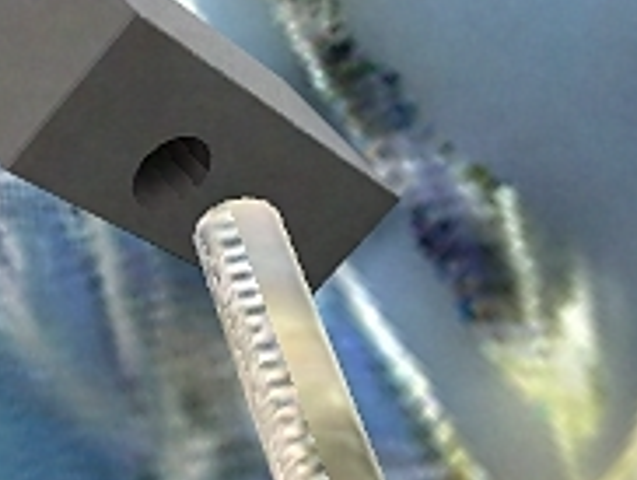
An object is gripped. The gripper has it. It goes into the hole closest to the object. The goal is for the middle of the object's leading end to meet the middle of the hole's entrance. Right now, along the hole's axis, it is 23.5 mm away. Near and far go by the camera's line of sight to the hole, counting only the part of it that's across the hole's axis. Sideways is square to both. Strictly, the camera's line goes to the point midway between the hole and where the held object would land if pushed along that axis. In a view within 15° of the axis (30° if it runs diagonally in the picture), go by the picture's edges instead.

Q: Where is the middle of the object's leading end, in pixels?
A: (237, 229)
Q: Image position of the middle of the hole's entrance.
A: (172, 173)
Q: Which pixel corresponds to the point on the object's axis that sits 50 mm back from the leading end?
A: (308, 424)
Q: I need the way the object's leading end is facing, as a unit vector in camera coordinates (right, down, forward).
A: [-0.24, -0.72, 0.65]
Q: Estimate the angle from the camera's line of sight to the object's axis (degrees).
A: 47°
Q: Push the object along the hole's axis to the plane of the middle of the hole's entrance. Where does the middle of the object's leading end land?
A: (179, 162)
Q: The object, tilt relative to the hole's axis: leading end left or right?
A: right
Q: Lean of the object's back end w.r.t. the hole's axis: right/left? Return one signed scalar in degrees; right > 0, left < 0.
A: -15
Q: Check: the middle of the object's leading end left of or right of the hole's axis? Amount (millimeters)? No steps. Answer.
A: right, 3 mm
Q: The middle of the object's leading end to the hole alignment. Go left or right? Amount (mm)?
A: left, 3 mm
